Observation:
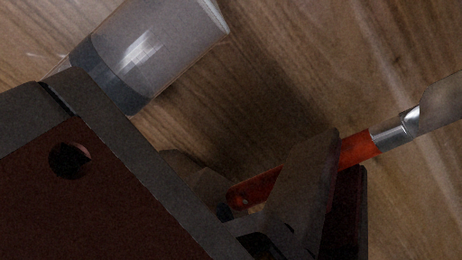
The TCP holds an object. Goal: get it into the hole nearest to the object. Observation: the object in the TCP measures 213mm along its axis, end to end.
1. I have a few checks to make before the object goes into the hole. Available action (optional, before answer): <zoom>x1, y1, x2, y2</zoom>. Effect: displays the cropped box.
<zoom>170, 150, 280, 260</zoom>
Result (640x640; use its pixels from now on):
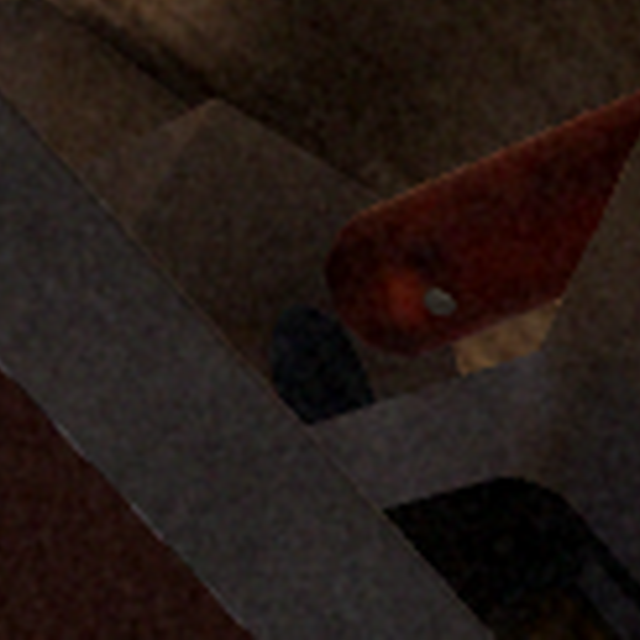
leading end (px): (352, 300)
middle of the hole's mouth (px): (324, 384)
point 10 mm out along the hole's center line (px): (405, 352)
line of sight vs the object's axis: 49°
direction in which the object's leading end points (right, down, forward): [-0.70, 0.43, 0.57]
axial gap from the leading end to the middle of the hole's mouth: 5.2 mm
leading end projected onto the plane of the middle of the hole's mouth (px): (310, 317)
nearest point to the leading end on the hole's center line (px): (366, 367)
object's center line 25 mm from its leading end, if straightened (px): (566, 211)

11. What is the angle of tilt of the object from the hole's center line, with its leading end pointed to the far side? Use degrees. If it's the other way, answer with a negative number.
+8

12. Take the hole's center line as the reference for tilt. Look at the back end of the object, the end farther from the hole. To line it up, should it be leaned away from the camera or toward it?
Away

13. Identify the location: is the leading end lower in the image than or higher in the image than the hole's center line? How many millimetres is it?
higher, 6.4 mm

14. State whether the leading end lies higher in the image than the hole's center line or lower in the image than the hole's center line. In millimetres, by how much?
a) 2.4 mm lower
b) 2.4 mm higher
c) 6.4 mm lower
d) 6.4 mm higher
d

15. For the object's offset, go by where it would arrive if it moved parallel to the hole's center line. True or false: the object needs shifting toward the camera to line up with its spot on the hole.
True

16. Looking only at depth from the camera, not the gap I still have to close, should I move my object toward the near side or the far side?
Toward the near side.
